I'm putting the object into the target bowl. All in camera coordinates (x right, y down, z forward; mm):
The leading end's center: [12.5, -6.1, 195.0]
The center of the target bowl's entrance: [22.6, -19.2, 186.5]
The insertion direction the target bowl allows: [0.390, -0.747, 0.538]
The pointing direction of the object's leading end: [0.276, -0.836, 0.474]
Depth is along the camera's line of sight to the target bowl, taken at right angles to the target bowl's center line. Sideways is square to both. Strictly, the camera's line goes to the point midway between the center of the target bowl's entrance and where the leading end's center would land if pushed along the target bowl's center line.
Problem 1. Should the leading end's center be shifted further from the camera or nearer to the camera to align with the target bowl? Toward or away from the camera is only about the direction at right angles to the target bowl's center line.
nearer

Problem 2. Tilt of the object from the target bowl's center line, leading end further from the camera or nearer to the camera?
nearer

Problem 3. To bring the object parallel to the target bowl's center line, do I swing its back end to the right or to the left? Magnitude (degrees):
7.9° left

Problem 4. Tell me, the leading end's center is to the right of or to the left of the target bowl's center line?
left
